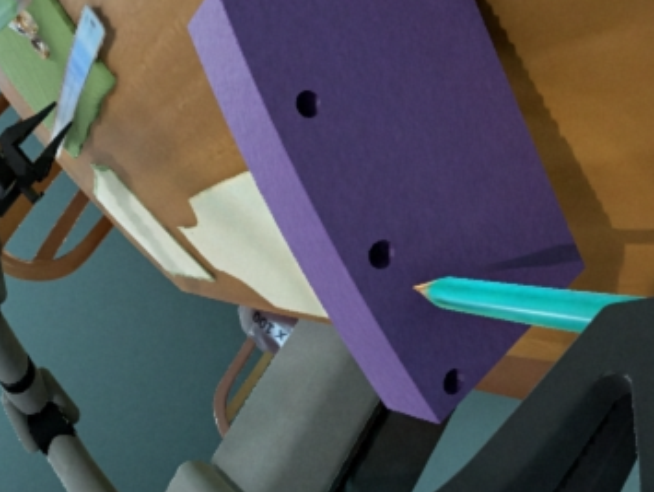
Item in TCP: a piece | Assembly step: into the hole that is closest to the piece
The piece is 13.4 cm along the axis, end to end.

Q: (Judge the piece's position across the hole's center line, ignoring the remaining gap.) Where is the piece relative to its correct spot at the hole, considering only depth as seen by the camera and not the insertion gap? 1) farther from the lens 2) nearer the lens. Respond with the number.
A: 1

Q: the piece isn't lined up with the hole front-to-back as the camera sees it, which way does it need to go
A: forward, toward the camera

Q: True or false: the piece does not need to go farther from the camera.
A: True

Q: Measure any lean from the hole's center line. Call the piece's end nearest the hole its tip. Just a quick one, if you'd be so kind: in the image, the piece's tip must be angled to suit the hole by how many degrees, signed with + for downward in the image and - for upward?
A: +4°

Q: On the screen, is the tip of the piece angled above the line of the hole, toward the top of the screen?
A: Yes

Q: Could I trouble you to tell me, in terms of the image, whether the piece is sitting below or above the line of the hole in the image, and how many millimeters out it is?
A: Below, 8.5 mm

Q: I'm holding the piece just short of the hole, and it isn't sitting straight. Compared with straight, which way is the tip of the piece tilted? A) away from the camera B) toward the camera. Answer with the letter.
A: A

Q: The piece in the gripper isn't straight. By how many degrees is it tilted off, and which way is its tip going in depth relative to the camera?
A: 5°, tip away from the camera
